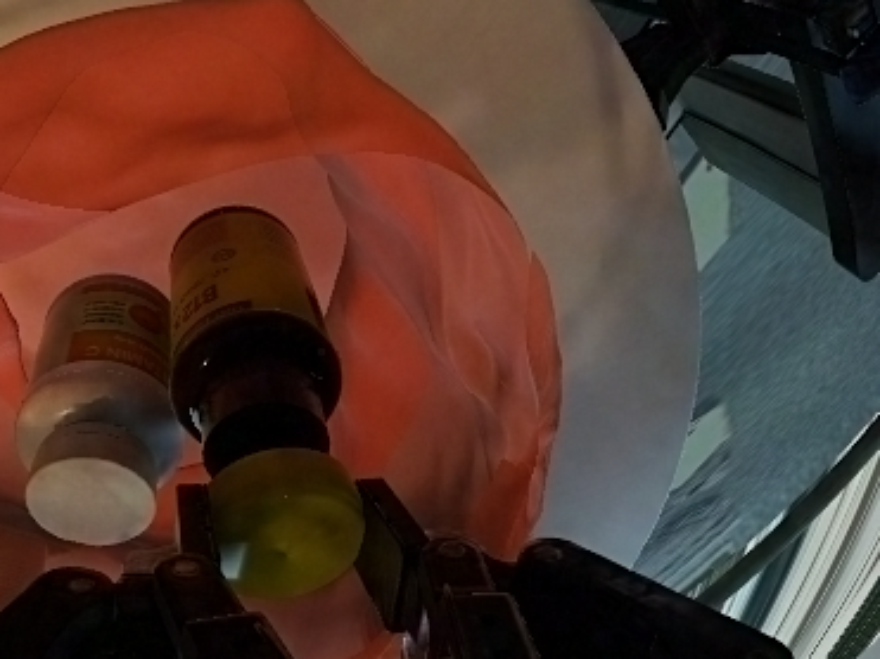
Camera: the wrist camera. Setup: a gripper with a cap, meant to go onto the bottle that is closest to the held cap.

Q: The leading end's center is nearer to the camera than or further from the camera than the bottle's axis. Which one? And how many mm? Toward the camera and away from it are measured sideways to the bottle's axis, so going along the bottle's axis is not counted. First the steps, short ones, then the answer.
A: Leading end at (276, 508), bottle at (266, 452)
Gap along the axis ≈ 13.0 mm
Pushed straight on, it lands at (271, 471)
Its miss has a component of 19.9 px further from the camera
Scale that way ≈ 2.76 px/mm
Offset = 19.9 / 2.76 = 7.2 mm
Answer: 7.2 mm further

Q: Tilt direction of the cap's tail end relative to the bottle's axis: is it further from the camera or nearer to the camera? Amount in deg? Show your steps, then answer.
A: If it were straight, the cap would be seen about 48° from end-on
It's seen about 47° from end-on
Its tail end leans 48 - 47 = 1° nearer to the camera, so its leading end points further from the camera
Answer: 1° nearer

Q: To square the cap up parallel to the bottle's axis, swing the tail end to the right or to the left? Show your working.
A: Leading end at (276, 508)
10 mm back along its center line: (283, 538)
If it were straight, that would be at (280, 538)
The difference has a component of 2.4 px to the right
At about 4.25 px/mm, that's 2.4 / 4.25 = 0.6 mm
Its tail end leans asin(0.6 / 10) = 3° that way, so its leading end points to the left
Answer: left

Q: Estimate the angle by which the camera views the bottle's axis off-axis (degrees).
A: 43

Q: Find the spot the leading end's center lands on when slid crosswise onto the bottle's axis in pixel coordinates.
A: (272, 488)
